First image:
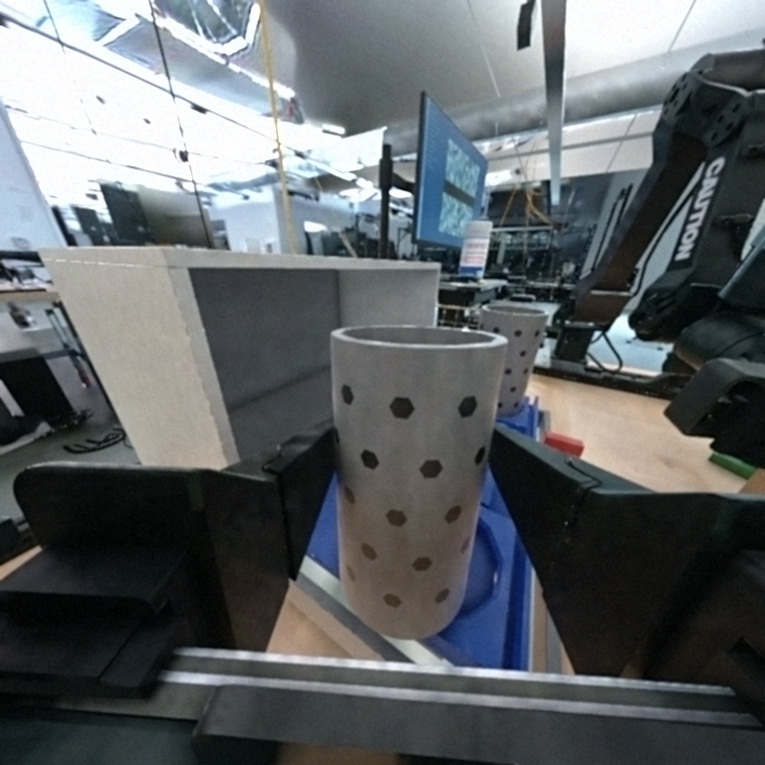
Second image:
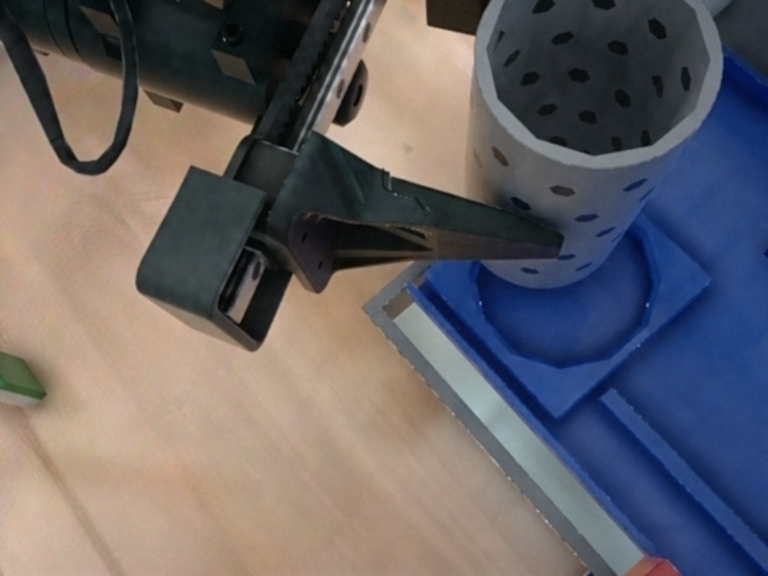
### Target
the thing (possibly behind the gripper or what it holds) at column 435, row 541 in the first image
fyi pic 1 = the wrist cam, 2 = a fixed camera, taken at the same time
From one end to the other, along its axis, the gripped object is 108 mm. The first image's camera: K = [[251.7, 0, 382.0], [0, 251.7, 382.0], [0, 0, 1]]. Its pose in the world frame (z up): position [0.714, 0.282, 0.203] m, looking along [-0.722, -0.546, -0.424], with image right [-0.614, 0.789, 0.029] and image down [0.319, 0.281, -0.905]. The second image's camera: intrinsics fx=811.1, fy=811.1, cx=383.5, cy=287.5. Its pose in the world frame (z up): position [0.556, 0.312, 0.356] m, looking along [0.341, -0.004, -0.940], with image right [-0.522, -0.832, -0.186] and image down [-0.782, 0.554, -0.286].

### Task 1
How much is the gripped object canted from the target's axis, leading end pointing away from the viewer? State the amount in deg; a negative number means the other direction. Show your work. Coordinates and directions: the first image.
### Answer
Leading end at [401, 562]
50 mm back along its center line: [407, 474]
If it were straight, that would be at [409, 486]
The difference has a component of 11.7 px away from the viewer
At about 1.89 px/mm, that's 11.7 / 1.89 = 6.2 mm
Its tail end leans asin(6.2 / 50) = 7° that way, so its leading end points toward the viewer
So: -7
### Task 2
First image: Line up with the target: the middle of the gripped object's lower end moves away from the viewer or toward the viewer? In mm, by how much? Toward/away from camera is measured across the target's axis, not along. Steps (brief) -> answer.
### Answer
The first image: leading end at [401, 562], target at [435, 541]
The second image: leading end at [540, 211], target at [562, 276]
Let g be the gap along the axis, d the offset away from the first image's camera, and s the offset to the right in the first image
s ≈ -15.0 mm
In the first image it looks -13.5 mm out along the axis: 0.57 g + 0.82 d + 0.07 s = -13.5
In the second image it looks 23.0 mm out along the axis: 0.3 g - 0.46 d - 0.84 s = 23.0
Solving: g = 5.5 mm, d = -19.0 mm
So: 19.0 mm away
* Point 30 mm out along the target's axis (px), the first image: [443, 502]
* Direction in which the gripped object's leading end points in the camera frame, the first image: [-0.02, 0.95, 0.30]
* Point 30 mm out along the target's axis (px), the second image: [564, 248]
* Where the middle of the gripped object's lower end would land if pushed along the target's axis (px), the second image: [540, 217]
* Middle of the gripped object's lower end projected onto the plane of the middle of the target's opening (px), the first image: [401, 569]
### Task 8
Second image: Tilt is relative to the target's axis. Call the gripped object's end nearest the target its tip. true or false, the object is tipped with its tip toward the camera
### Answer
false
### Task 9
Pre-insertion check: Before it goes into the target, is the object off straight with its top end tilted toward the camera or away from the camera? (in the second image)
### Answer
Its top end is tilted 2° toward the camera.
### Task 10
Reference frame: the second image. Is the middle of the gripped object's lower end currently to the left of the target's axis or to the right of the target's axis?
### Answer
Left
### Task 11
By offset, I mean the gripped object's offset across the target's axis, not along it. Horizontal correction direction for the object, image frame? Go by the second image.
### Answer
right
